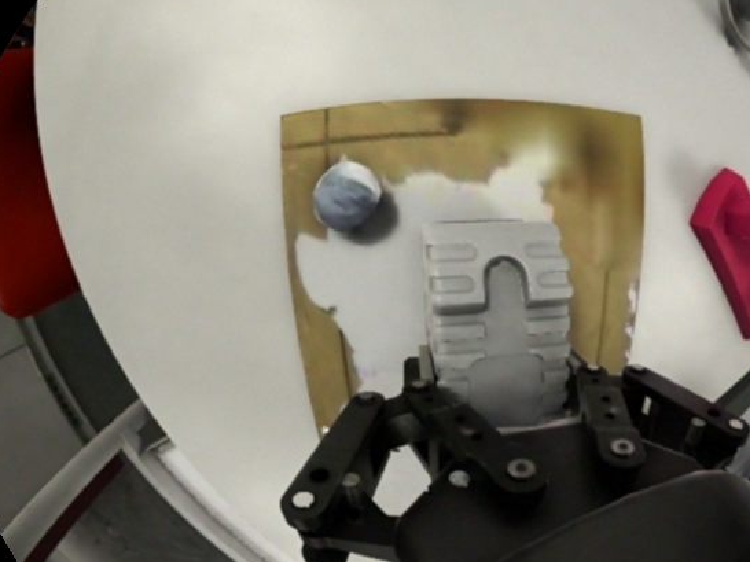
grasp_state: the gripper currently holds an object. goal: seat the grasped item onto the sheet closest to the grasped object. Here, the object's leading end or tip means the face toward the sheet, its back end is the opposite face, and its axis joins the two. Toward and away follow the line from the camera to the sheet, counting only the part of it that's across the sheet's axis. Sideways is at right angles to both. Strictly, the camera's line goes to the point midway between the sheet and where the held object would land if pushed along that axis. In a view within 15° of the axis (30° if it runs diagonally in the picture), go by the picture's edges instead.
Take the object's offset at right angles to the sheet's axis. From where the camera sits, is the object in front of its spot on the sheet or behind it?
in front

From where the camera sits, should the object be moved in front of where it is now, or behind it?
behind

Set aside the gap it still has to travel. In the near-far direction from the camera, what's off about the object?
It's too near the camera.
